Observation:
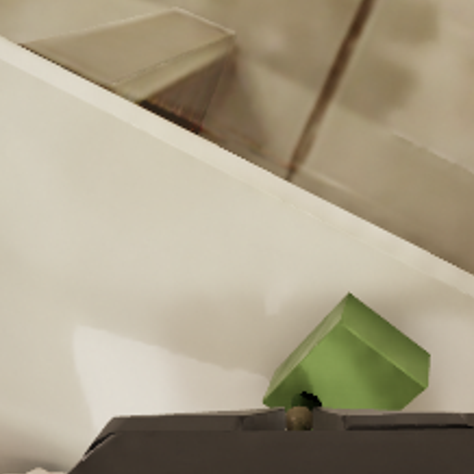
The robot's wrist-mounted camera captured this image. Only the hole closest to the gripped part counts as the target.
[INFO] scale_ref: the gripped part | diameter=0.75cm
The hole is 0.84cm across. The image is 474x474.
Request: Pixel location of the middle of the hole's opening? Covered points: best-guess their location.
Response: (306, 405)
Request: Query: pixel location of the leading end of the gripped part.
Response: (299, 419)
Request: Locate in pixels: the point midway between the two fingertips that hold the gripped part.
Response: (299, 434)
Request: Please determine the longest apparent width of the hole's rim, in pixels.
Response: 33 px
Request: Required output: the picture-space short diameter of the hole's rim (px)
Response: 25 px
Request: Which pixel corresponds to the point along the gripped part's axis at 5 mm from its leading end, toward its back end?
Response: (299, 429)
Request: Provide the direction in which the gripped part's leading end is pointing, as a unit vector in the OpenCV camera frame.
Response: [0.01, -0.17, 0.99]
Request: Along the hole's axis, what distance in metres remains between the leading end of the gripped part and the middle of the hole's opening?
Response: 0.0060 m
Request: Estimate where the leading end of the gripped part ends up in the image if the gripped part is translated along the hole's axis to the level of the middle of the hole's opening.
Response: (304, 404)
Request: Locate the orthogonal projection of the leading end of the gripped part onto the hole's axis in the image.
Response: (301, 420)
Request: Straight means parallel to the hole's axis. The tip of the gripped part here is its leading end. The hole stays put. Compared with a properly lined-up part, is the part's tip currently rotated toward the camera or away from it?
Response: The tip is rotated 18° away from the camera.
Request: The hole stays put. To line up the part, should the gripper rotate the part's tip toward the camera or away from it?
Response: Rotate the tip 18° toward the camera.
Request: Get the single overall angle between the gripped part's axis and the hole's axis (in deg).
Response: 20°
